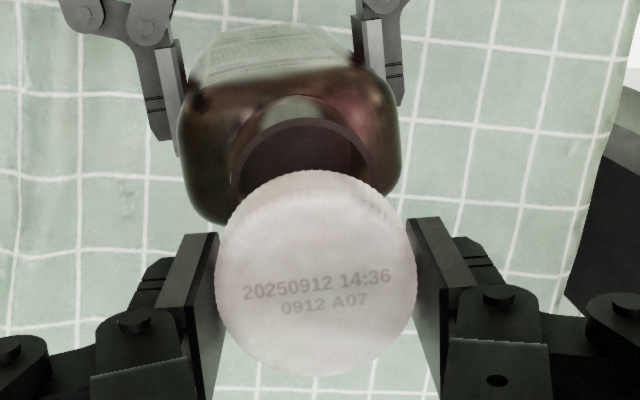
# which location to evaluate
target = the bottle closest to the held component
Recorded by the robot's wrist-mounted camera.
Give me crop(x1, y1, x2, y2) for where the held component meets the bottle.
crop(120, 40, 480, 400)
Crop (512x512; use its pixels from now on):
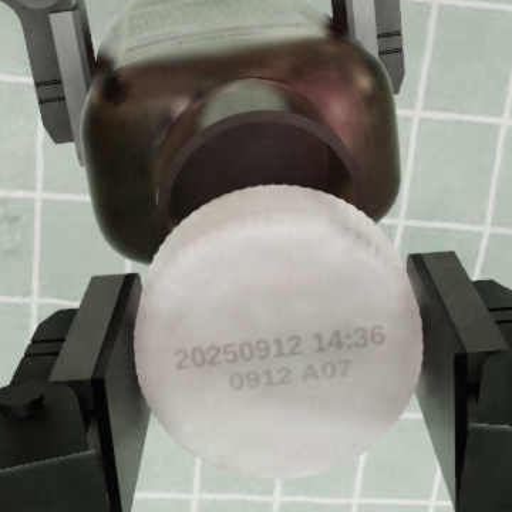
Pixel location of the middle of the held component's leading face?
[276, 313]
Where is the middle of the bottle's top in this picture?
[263, 213]
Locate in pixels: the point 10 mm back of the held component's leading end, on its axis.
[278, 341]
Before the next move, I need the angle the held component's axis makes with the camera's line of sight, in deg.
24 deg
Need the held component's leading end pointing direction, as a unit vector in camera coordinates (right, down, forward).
[-0.03, -0.32, 0.95]
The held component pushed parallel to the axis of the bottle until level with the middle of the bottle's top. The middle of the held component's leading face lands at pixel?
[266, 278]
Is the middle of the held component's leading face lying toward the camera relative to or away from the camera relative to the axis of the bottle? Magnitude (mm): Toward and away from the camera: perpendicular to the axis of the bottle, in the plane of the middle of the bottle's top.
Away, 11.1 mm
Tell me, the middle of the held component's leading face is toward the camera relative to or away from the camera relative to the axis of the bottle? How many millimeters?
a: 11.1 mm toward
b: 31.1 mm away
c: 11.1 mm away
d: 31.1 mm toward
c
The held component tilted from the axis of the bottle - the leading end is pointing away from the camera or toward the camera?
Away
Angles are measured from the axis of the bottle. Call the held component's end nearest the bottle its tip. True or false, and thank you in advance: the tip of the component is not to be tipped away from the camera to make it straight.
True
